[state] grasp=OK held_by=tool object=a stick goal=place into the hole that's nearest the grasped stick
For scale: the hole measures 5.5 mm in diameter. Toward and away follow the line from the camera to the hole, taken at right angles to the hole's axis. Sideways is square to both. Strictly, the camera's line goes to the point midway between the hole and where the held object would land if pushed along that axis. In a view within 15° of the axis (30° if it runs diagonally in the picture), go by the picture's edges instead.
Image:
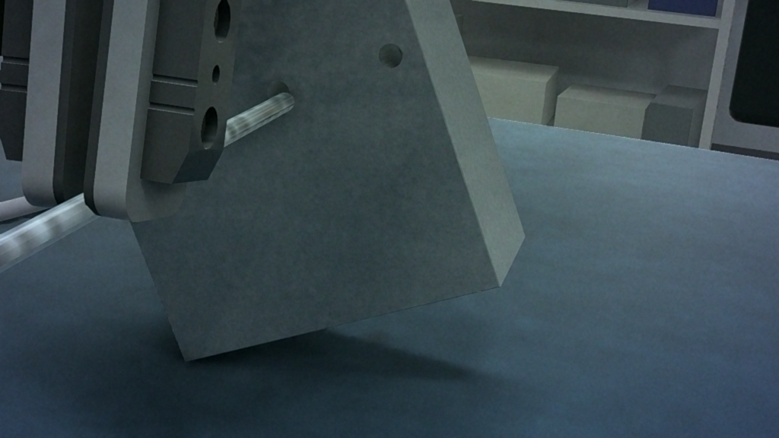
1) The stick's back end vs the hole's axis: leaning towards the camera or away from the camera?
towards

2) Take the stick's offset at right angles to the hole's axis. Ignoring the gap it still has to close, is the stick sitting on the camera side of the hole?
Yes

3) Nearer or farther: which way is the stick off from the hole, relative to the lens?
Nearer

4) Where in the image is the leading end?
(287, 100)

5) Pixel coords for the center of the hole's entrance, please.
(278, 92)

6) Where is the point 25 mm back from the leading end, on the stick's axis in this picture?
(248, 121)

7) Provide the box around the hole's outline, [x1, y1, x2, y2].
[267, 80, 289, 104]

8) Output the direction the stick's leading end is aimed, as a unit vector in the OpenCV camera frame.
[0.23, -0.27, 0.93]

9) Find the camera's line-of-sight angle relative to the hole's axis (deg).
23.4

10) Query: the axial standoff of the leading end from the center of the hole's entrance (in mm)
2.8

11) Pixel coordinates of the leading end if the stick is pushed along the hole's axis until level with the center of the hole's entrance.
(291, 98)
